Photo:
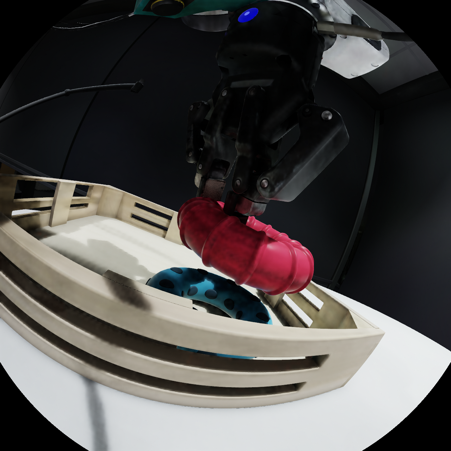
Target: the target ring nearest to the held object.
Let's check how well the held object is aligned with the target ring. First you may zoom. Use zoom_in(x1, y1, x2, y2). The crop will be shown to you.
zoom_in(120, 150, 350, 380)
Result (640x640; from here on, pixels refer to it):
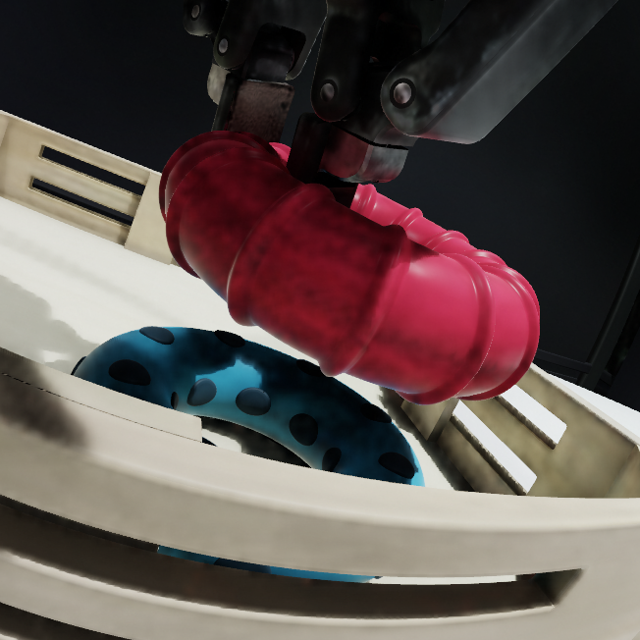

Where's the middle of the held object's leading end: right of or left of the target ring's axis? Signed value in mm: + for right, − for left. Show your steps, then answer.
Leading end at [328, 304], target ring at [270, 396]
Gap along the axis ≈ 26.9 mm
Pushed straight on, it lands at [286, 396]
Its miss has a component of 15.0 px right
Scale that way ≈ 3.94 px/mm
Offset = 15.0 / 3.94 = 3.8 mm
Final answer: +3.8

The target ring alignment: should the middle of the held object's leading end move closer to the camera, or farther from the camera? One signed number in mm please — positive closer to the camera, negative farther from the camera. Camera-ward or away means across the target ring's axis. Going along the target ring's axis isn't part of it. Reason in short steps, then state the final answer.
Leading end at [328, 304], target ring at [270, 396]
Gap along the axis ≈ 26.9 mm
Pushed straight on, it lands at [286, 396]
Its miss has a component of 5.7 px farther from the camera
Scale that way ≈ 1.57 px/mm
Offset = 5.7 / 1.57 = 3.6 mm
Final answer: +3.6

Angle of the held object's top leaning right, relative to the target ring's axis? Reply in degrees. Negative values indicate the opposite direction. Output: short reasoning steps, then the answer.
Leading end at [328, 304]
20 mm back along its center line: [365, 232]
If it were straight, that would be at [360, 229]
The difference has a component of 6.4 px right
At about 4.18 px/mm, that's 6.4 / 4.18 = 1.5 mm
Its top leans asin(1.5 / 20) = 4° that way, so its leading end points left
Final answer: +4

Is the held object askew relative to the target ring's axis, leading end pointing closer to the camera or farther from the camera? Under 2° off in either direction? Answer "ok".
Farther

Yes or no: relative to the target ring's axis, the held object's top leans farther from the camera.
No
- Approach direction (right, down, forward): [-0.38, 0.92, 0.07]
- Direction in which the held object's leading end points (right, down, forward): [-0.43, 0.89, 0.17]
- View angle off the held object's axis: 72°
